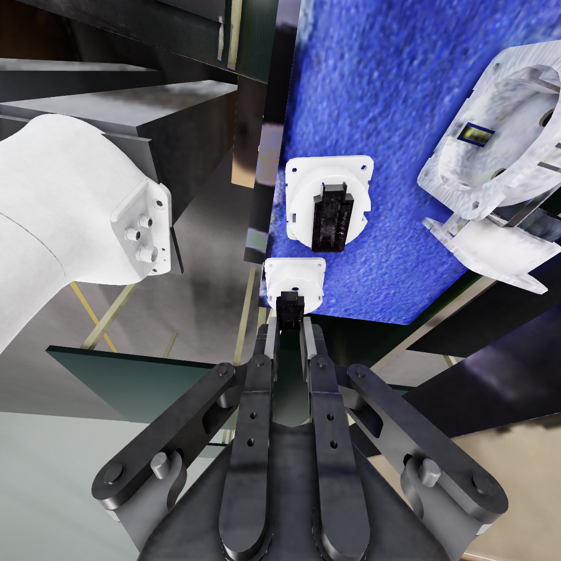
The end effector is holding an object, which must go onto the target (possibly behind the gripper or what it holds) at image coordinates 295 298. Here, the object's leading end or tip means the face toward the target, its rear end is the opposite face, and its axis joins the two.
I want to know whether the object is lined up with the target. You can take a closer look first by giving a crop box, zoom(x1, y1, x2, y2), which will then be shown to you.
zoom(240, 240, 350, 350)
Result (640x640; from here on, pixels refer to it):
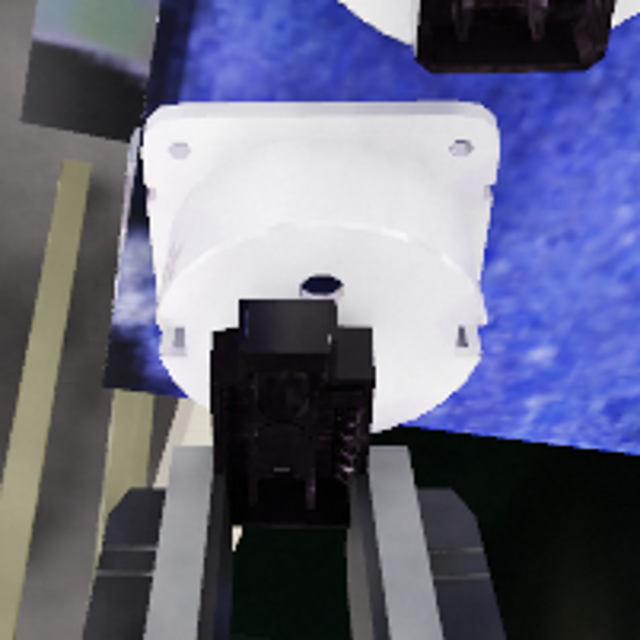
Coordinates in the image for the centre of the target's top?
(320, 342)
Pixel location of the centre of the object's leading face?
(290, 395)
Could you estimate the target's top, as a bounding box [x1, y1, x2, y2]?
[158, 222, 486, 440]
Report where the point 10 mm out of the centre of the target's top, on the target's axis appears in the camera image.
(322, 405)
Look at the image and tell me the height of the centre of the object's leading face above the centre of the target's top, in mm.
12.2 mm
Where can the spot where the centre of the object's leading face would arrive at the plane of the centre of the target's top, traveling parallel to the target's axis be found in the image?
(289, 317)
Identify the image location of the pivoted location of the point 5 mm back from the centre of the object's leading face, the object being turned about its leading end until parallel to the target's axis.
(290, 430)
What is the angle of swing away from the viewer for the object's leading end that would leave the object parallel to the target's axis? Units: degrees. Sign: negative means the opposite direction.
1
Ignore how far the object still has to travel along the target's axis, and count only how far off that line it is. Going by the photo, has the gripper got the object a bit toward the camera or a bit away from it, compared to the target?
A bit toward the camera, 4.8 mm.
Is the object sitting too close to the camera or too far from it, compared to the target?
Too close
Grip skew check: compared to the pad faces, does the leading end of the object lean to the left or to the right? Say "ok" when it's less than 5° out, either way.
ok
